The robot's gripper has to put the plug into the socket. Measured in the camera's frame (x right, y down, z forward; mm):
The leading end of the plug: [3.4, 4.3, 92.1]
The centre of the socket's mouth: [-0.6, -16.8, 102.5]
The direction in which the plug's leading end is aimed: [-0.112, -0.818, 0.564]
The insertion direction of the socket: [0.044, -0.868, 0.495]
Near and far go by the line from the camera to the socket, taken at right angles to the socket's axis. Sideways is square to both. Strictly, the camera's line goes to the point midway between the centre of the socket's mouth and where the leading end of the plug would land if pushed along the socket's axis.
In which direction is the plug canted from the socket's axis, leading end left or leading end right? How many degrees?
9° left
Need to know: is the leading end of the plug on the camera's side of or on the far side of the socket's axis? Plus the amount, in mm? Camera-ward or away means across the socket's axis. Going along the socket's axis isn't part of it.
1 mm to the far side
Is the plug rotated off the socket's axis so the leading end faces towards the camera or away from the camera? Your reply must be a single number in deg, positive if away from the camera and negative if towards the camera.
+5
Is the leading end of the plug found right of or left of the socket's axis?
right
